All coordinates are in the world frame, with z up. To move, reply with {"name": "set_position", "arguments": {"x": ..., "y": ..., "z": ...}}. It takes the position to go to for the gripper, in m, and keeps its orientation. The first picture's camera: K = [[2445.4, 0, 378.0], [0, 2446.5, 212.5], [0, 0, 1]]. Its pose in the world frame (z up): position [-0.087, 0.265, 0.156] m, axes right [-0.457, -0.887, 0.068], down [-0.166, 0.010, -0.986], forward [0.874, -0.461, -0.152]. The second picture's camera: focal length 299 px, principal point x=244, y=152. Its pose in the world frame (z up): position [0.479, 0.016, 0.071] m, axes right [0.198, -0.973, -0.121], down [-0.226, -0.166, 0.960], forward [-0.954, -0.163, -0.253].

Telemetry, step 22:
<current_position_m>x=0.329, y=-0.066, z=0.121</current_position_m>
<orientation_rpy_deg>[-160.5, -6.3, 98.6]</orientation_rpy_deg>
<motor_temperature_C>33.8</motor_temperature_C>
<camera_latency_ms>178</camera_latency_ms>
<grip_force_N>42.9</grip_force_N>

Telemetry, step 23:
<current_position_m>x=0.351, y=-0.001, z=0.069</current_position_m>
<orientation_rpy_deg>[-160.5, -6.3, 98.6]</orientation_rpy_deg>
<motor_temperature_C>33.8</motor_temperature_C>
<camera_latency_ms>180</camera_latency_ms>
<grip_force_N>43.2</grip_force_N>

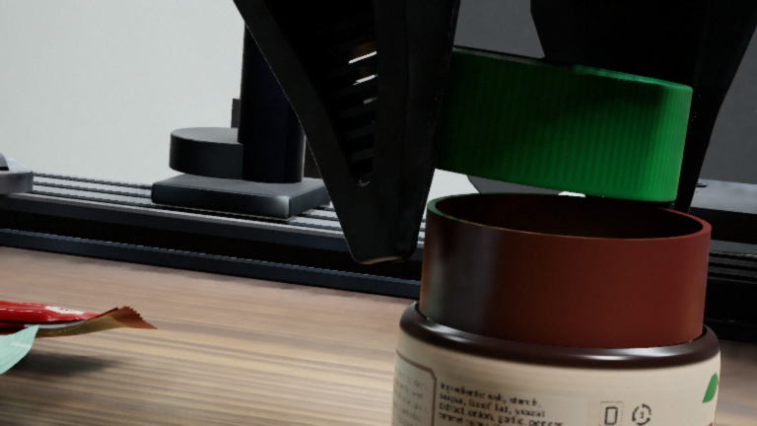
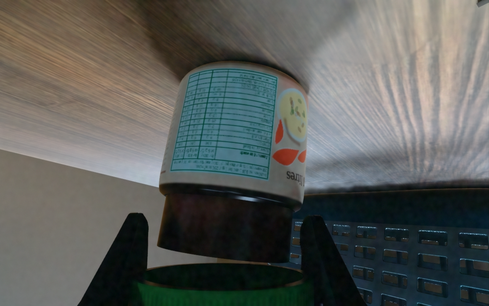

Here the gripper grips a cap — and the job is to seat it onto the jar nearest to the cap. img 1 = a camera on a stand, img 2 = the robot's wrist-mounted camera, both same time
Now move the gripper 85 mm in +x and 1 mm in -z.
{"name": "set_position", "arguments": {"x": 0.436, "y": -0.001, "z": 0.068}}

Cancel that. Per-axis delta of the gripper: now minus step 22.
x=0.022, y=0.065, z=-0.052
